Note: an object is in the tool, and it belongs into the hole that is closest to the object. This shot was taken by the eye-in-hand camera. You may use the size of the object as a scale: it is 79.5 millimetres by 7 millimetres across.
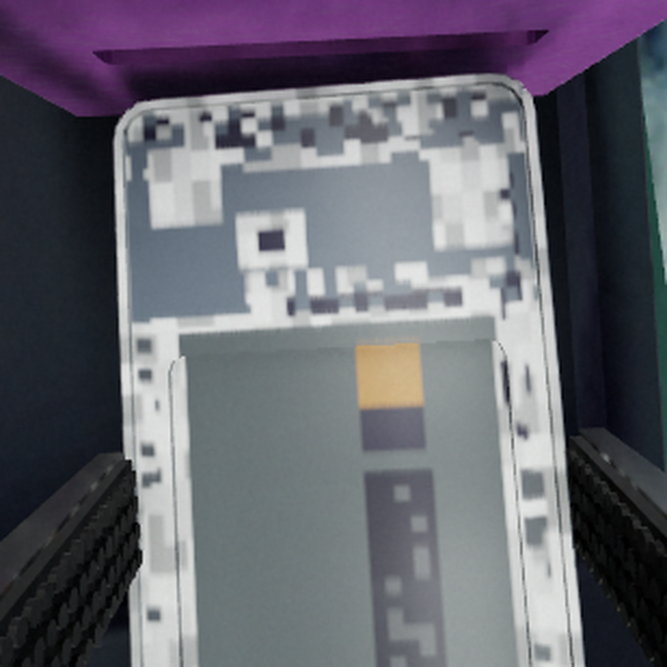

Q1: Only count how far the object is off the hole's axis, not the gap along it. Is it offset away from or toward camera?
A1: Away
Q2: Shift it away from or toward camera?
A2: Toward
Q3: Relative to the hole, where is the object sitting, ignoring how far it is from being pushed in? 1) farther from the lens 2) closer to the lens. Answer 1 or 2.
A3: 1
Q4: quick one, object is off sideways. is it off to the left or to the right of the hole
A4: to the left
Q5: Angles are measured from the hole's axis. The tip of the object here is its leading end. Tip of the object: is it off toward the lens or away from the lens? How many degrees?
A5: Away from the lens, 4.9°
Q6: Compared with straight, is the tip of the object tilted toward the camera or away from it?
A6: The tip is tilted 4.9° away from the camera.
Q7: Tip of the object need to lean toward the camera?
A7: Yes
